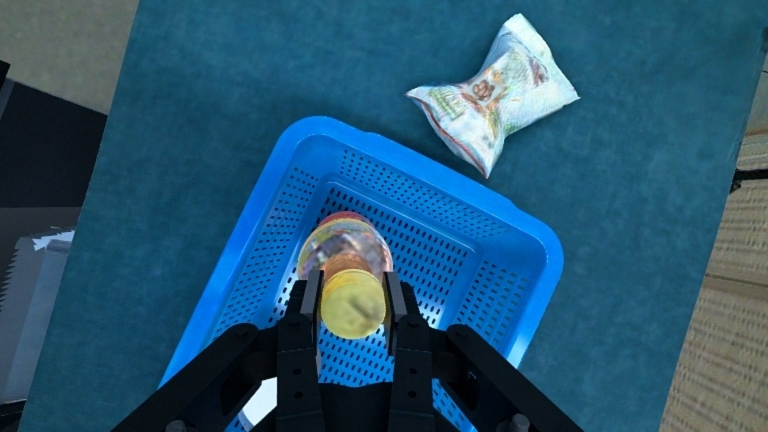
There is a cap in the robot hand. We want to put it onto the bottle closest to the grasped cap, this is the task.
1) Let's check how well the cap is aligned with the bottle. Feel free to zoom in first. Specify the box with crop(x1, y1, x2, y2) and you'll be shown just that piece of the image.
crop(310, 260, 420, 370)
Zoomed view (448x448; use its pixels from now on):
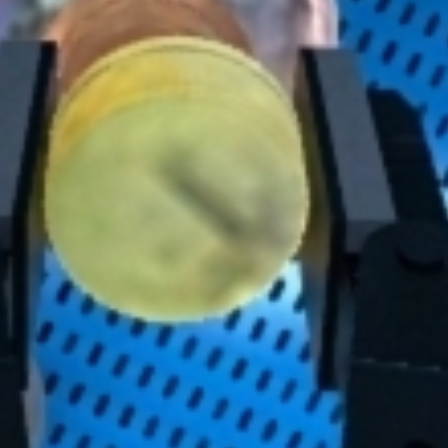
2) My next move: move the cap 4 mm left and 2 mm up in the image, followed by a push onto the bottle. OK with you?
Not yet. Swing the cap's tail end 13.6° up in the image, pivoting on its leading end. Then make that move, and push it straight on.
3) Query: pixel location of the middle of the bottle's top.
(143, 105)
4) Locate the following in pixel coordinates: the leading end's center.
(175, 152)
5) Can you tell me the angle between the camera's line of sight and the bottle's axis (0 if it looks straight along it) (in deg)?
12.2°
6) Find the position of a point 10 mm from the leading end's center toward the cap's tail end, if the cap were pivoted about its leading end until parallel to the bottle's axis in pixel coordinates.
(175, 173)
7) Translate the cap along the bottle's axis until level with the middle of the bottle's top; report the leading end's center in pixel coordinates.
(175, 117)
